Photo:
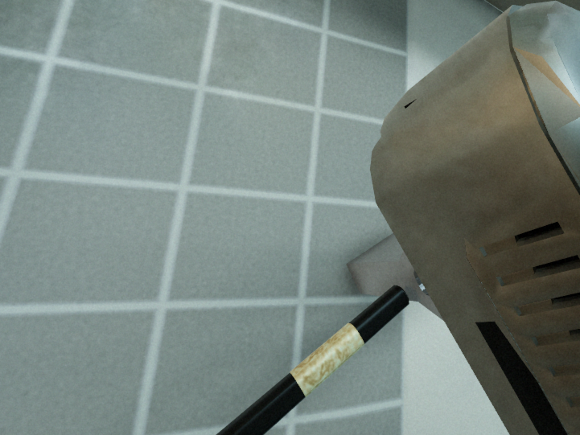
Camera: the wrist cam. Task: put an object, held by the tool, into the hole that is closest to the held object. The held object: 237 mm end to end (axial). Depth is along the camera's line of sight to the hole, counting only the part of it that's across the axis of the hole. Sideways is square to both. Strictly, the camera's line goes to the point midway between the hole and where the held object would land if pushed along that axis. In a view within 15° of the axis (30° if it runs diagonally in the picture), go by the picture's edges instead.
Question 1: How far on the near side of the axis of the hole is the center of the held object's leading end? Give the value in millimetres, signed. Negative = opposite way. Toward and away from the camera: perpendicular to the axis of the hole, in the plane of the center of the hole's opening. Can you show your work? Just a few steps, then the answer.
Leading end at (402, 293), hole at (425, 282)
Gap along the axis ≈ 4.3 mm
Pushed straight in, it lands at (412, 285)
Its miss has a component of 12.4 px to the far side
Scale that way ≈ 1.36 px/mm
Offset = 12.4 / 1.36 = 9.1 mm
Final answer: -9.1
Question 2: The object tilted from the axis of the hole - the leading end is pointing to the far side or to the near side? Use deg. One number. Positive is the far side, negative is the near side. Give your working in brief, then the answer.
Leading end at (402, 293)
30 mm back along its center line: (325, 360)
If it were straight, that would be at (323, 354)
The difference has a component of 2.3 px to the far side
At about 0.8 px/mm, that's 2.3 / 0.8 = 2.9 mm
Its rear end leans asin(2.9 / 30) = 6° that way, so its leading end points to the near side
Final answer: -6
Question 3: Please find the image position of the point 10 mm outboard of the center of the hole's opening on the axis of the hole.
(401, 301)
